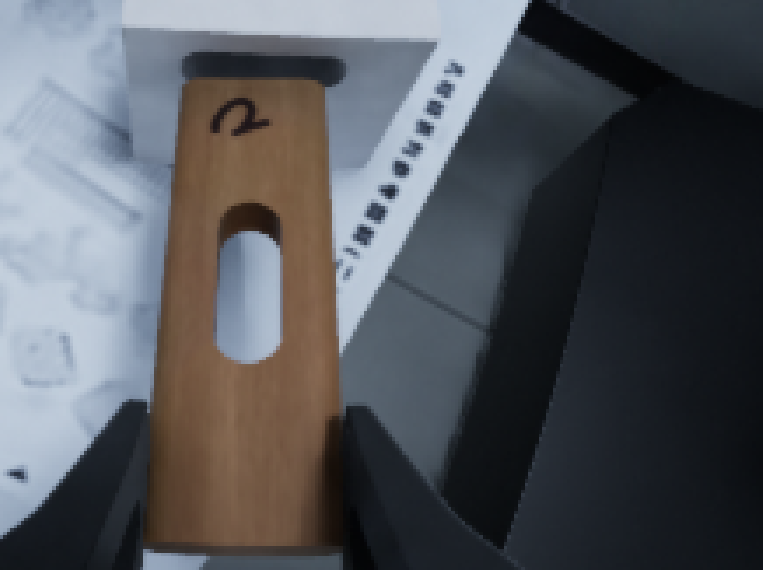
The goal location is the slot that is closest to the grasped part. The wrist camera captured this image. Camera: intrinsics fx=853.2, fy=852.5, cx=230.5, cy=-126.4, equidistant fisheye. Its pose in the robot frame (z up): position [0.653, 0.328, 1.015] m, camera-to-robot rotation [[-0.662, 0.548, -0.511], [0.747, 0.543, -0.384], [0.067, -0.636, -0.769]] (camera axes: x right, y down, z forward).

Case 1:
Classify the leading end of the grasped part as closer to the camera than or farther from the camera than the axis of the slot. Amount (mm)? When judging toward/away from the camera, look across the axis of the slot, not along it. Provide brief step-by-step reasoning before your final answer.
Leading end at (253, 95), slot at (264, 71)
Gap along the axis ≈ 5.5 mm
Pushed straight in, it lands at (253, 70)
Its miss has a component of 0.6 px closer to the camera
Scale that way ≈ 2.18 px/mm
Offset = 0.6 / 2.18 = 0.3 mm
Answer: 0.3 mm closer

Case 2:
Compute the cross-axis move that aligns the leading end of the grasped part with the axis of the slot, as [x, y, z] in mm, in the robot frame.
[-1.4, 1.7, -0.1]

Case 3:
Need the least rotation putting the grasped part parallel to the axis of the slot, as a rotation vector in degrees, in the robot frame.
[-11, 12, 2]

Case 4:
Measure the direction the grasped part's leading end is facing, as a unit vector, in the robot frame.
[-0.75, -0.60, -0.28]

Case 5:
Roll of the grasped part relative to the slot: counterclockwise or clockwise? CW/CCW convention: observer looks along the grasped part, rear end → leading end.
counterclockwise

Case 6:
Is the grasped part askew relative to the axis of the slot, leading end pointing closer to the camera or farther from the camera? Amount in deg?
16° farther
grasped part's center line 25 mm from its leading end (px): (251, 197)
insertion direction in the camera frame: [0.02, -0.77, 0.64]
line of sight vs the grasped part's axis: 49°
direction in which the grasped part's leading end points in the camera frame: [0.03, -0.56, 0.83]
